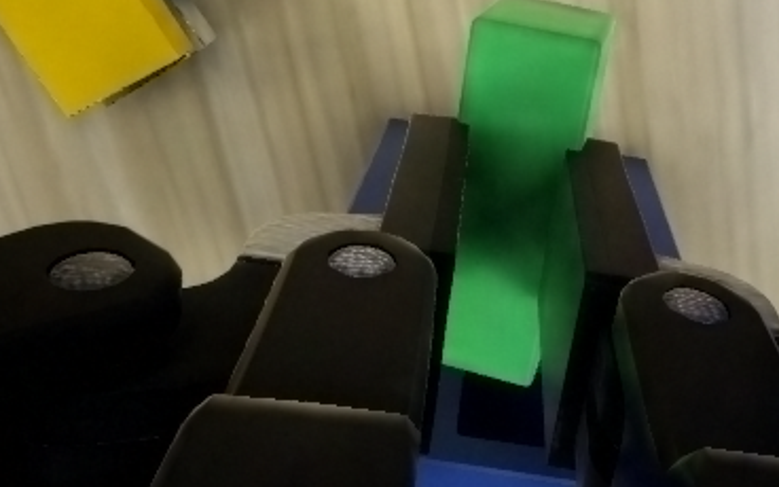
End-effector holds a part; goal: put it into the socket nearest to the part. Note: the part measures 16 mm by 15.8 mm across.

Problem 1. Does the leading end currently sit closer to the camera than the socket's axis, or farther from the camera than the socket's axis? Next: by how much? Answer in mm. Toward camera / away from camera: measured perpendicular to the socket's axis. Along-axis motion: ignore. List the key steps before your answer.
Leading end at (487, 345), socket at (517, 404)
Gap along the axis ≈ 8.0 mm
Pushed straight in, it lands at (479, 390)
Its miss has a component of 5.4 px farther from the camera
Scale that way ≈ 4.36 px/mm
Offset = 5.4 / 4.36 = 1.2 mm
Final answer: Farther, 1.2 mm
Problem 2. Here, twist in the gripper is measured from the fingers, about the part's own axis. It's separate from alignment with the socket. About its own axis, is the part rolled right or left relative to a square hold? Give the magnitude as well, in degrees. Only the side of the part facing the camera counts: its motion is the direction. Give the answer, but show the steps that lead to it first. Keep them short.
Across its leading end, its midline runs from (436, 330) to (540, 360)
Square in the fingers, that would run from (433, 337) to (541, 352)
So it's rolled about 14° left
Final answer: Left, 14°
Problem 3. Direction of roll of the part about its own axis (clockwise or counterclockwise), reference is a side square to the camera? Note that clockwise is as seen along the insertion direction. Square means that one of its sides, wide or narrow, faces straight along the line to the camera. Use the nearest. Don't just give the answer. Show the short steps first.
Across its leading end, its midline runs from (436, 330) to (540, 360)
Square to the camera, that would run from (433, 335) to (542, 355)
So it's rolled about 9° clockwise
Final answer: Clockwise
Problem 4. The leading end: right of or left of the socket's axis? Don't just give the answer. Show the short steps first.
Leading end at (487, 345), socket at (517, 404)
Gap along the axis ≈ 8.0 mm
Pushed straight in, it lands at (479, 390)
Its miss has a component of 40.4 px left
Scale that way ≈ 6.86 px/mm
Offset = 40.4 / 6.86 = 5.9 mm
Final answer: Left
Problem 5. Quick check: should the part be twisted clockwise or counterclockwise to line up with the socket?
counterclockwise
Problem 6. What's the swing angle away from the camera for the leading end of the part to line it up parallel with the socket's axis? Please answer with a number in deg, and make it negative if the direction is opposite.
0
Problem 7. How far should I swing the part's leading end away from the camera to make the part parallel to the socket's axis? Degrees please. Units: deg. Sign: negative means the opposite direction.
0
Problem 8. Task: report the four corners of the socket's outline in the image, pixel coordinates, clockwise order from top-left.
(464, 361), (572, 377), (578, 453), (455, 435)
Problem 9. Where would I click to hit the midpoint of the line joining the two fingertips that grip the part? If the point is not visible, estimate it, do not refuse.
(502, 199)
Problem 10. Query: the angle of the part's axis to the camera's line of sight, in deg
56°
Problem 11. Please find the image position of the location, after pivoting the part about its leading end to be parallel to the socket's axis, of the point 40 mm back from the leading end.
(536, 82)
